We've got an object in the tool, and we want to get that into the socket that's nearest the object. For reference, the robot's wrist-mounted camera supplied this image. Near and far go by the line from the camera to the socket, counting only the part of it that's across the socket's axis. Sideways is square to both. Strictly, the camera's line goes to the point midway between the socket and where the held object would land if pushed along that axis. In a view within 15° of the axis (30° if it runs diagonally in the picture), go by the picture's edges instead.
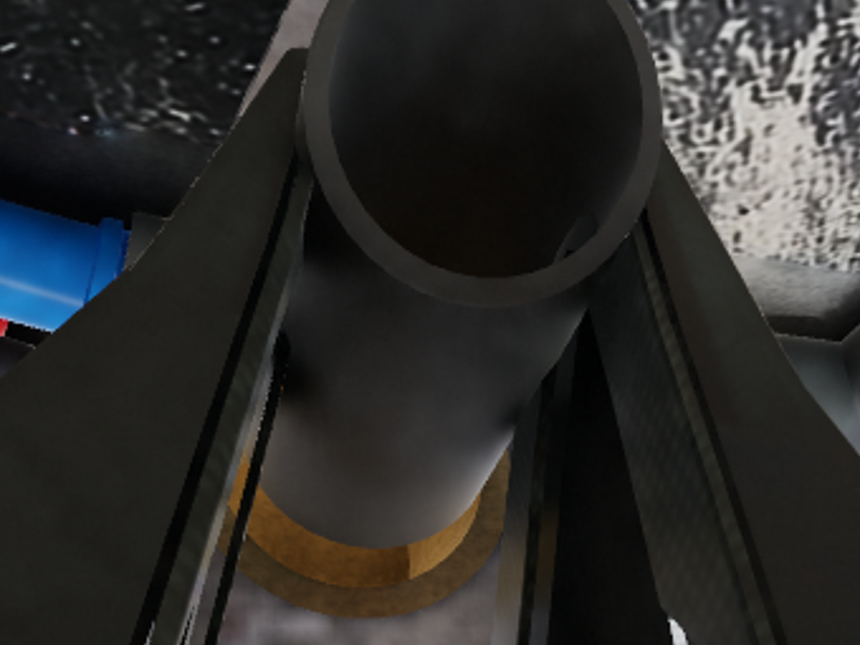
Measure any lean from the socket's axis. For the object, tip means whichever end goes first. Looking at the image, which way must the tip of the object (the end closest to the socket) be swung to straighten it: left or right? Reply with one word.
left

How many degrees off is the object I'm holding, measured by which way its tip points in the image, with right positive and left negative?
4°

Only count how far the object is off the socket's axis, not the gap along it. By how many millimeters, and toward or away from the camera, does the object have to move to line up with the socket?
1.8 mm toward the camera.

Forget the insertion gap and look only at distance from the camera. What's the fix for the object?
Move it toward the camera.

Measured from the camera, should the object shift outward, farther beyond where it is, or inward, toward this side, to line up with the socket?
Inward
